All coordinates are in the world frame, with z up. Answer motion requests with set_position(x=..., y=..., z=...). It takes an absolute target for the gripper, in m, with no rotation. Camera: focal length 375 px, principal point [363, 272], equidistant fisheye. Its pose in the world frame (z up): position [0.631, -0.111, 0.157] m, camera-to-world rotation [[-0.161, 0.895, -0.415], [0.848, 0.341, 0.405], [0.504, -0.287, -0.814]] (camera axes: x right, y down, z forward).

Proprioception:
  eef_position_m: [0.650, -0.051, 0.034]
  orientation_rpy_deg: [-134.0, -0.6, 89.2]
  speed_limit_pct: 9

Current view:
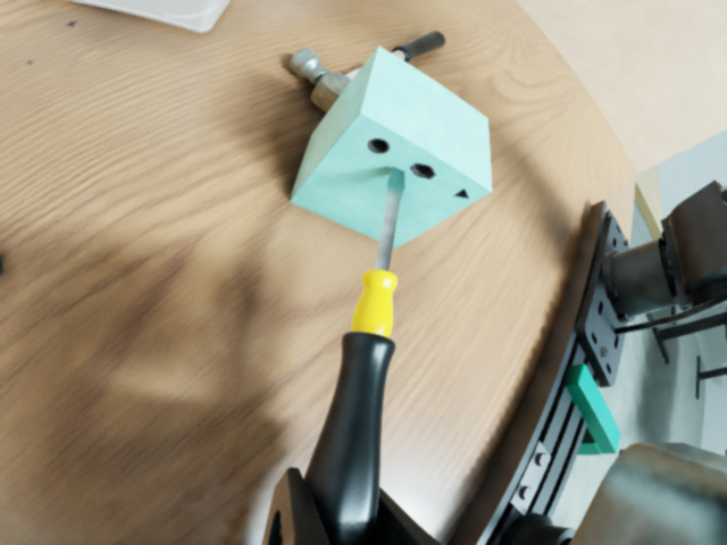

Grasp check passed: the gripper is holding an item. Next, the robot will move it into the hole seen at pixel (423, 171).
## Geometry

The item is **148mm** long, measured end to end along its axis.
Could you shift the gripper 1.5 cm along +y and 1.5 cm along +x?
set_position(x=0.665, y=-0.036, z=0.034)
